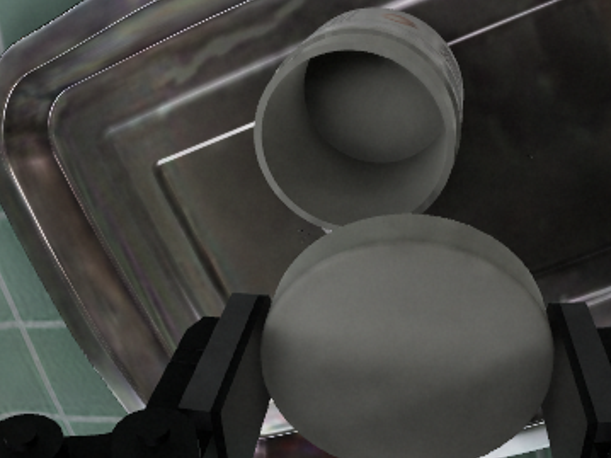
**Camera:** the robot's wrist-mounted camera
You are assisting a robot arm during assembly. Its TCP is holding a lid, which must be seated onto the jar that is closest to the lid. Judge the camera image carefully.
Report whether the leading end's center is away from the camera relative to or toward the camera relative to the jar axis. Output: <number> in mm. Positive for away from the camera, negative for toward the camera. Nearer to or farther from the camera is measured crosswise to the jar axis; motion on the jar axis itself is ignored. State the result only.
22.1
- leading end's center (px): [407, 336]
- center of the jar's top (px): [352, 142]
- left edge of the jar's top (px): [254, 113]
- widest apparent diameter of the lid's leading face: 276 px
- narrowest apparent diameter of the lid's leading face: 222 px
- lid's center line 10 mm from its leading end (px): [406, 368]
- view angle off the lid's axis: 35.1 degrees
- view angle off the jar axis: 21.6 degrees
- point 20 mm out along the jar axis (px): [335, 176]
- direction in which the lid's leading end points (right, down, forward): [0.03, -0.24, 0.97]
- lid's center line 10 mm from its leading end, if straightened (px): [403, 367]
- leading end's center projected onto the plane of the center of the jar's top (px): [421, 253]
